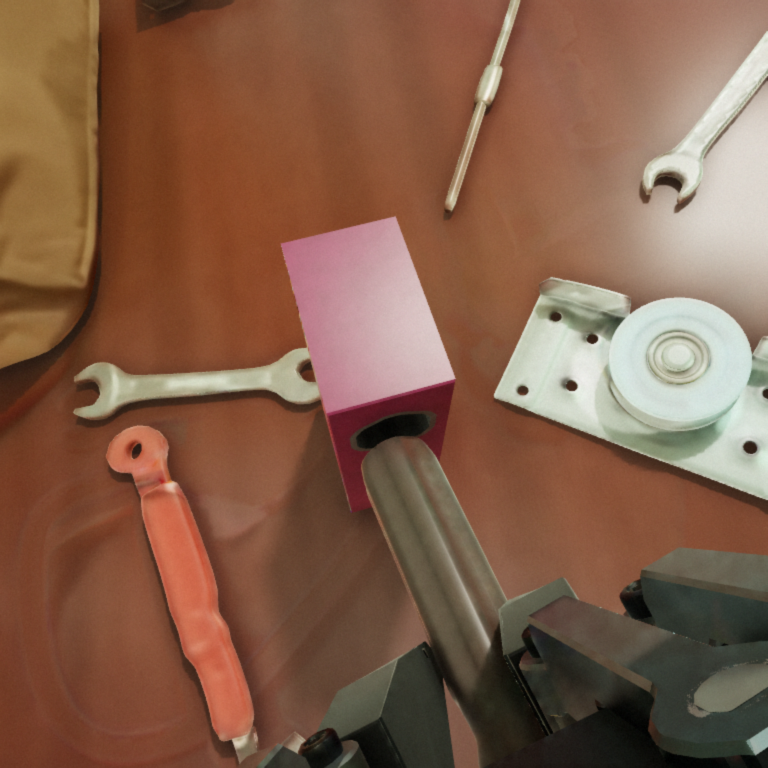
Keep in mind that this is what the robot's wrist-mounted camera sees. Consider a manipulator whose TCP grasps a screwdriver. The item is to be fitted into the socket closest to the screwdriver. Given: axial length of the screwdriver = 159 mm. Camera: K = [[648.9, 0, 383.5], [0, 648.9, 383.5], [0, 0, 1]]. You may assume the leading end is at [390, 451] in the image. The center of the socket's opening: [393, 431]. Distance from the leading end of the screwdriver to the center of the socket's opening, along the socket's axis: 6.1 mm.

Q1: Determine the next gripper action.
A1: Tilt the screwdriver's rear end 6° left and 16° to the far side, pivoting on its leading end. Move the screwdriver 2.4 mm right and 3.0 mm to the far side. Then slide it straight in.

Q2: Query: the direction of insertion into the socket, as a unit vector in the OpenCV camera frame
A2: [-0.27, -0.87, 0.41]

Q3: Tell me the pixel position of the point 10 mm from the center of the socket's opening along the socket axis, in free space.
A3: [403, 465]

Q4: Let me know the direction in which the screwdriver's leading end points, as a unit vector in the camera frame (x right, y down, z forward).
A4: [-0.34, -0.69, 0.64]

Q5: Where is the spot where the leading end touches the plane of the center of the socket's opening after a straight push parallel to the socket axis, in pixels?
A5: [383, 430]

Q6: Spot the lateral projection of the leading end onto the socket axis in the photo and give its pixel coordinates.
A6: [399, 451]
